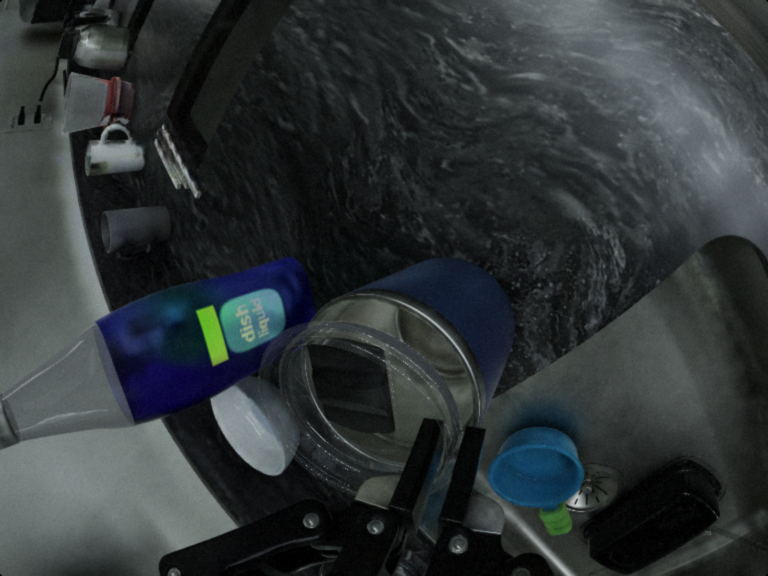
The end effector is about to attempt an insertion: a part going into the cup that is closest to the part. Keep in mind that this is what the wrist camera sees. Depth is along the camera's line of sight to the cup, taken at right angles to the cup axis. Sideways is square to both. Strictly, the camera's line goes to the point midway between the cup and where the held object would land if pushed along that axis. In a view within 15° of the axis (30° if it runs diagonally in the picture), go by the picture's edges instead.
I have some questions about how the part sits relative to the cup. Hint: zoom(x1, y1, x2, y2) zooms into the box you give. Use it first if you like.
zoom(250, 280, 530, 560)
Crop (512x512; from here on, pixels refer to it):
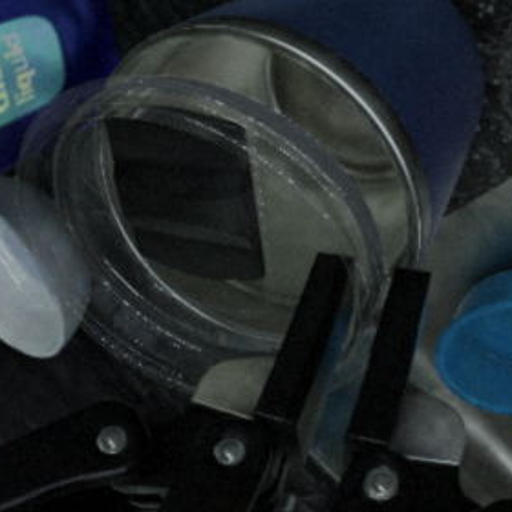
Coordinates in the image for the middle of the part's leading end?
(210, 230)
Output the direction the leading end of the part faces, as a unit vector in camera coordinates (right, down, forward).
[0.38, -0.32, 0.87]
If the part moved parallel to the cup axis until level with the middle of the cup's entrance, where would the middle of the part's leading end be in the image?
(225, 216)
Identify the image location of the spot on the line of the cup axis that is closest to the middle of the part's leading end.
(219, 222)
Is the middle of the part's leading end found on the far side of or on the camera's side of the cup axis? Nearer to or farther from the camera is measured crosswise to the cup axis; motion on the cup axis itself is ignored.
far side
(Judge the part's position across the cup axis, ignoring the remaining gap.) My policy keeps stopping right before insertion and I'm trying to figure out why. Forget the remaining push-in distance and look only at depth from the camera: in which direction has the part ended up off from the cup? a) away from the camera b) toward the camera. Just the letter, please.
a
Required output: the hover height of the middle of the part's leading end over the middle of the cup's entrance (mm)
6.8 mm
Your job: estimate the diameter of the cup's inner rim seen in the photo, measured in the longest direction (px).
346 px
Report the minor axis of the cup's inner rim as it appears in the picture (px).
258 px
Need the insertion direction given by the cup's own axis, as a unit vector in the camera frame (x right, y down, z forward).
[0.48, -0.23, 0.85]
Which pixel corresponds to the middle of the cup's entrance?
(234, 208)
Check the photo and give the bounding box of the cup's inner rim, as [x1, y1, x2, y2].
[99, 38, 407, 343]
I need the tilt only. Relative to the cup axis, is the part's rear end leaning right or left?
right
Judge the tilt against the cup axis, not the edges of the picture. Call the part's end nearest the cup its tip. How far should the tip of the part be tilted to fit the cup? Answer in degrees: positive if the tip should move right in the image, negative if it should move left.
+8°
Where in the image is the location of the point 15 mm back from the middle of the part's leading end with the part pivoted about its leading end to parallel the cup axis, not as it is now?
(173, 265)
